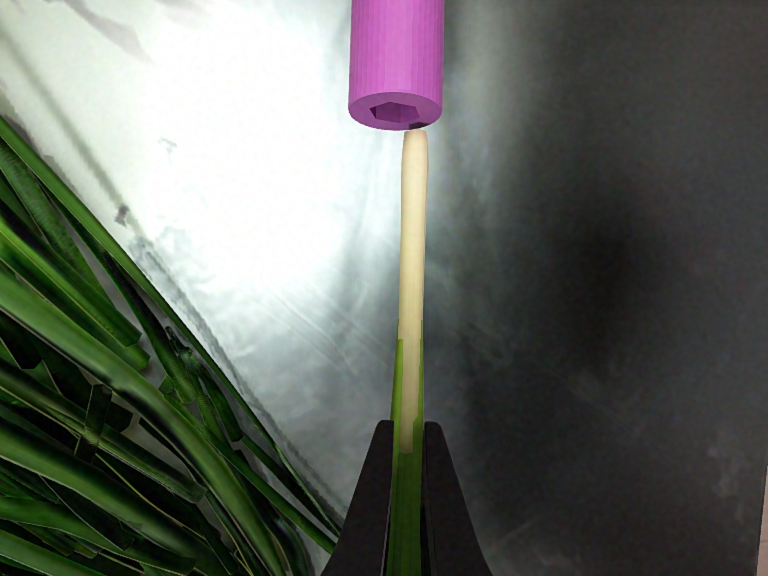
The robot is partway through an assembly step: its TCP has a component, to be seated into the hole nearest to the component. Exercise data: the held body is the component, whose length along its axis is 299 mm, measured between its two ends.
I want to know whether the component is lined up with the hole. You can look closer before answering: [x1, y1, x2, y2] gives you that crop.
[300, 40, 520, 260]
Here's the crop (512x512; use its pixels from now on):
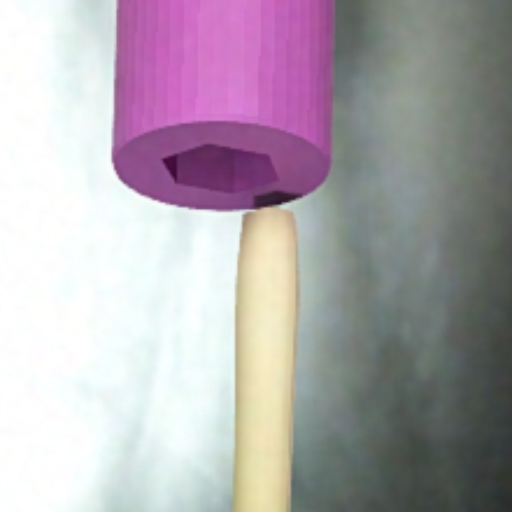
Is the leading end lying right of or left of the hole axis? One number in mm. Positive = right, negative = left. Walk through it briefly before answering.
Leading end at (270, 206), hole at (221, 169)
Gap along the axis ≈ 1.8 mm
Pushed straight in, it lands at (270, 189)
Its miss has a component of 49.9 px right
Scale that way ≈ 9.78 px/mm
Offset = 49.9 / 9.78 = 5.1 mm
=> 5.1
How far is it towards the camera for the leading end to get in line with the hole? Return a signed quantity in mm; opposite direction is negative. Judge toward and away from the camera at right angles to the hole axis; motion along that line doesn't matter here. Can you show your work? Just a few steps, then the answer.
Leading end at (270, 206), hole at (221, 169)
Gap along the axis ≈ 1.8 mm
Pushed straight in, it lands at (270, 189)
Its miss has a component of 19.2 px farther from the camera
Scale that way ≈ 3.98 px/mm
Offset = 19.2 / 3.98 = 4.8 mm
=> 4.8
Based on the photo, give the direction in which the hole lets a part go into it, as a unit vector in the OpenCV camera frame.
[0.03, -1.00, 0.09]
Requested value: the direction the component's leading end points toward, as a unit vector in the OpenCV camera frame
[0.03, -1.00, 0.09]
